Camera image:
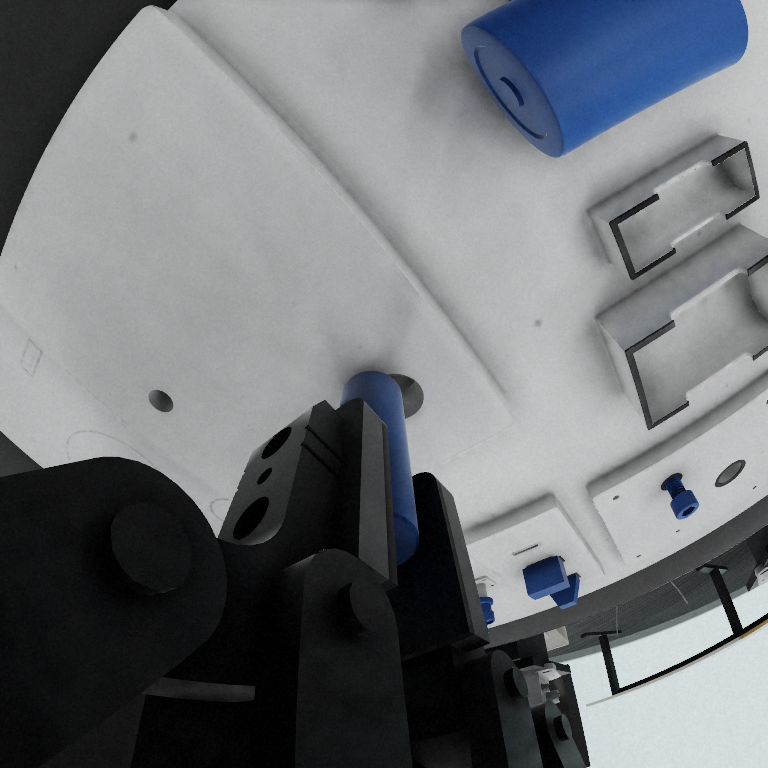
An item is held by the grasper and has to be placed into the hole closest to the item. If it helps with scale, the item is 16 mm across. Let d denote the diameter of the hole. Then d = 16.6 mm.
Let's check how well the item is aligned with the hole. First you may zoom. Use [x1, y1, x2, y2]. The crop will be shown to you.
[260, 290, 440, 470]
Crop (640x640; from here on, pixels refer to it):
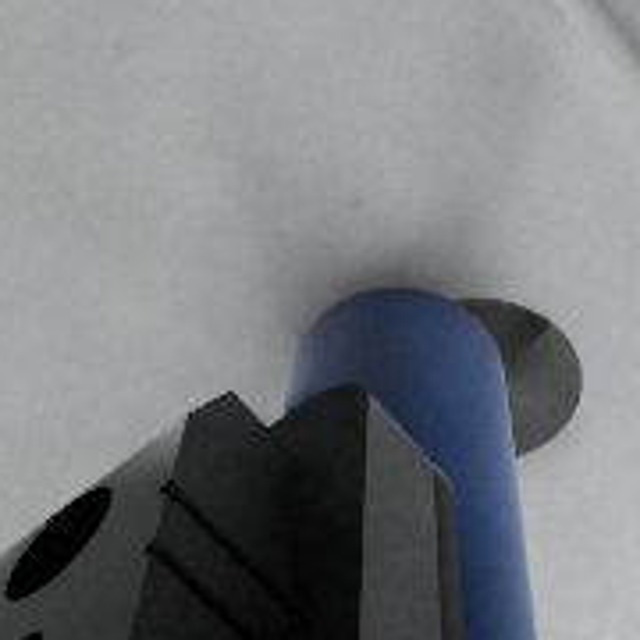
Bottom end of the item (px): (397, 381)
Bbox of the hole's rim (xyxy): [367, 299, 580, 465]
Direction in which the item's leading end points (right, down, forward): [-0.02, -0.45, 0.89]
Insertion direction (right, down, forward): [0.00, -0.61, 0.80]
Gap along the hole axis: 4 mm
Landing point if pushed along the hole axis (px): (398, 345)

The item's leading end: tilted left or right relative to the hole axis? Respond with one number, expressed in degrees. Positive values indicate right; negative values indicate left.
-1.0

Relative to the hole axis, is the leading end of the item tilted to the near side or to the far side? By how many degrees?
10.7° to the far side

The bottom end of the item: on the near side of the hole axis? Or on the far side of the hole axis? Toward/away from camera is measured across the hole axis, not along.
Near side

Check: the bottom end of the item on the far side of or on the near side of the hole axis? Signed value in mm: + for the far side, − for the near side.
-4

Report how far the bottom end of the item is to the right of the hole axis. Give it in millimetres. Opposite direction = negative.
-6

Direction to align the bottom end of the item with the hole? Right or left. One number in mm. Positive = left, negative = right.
-6
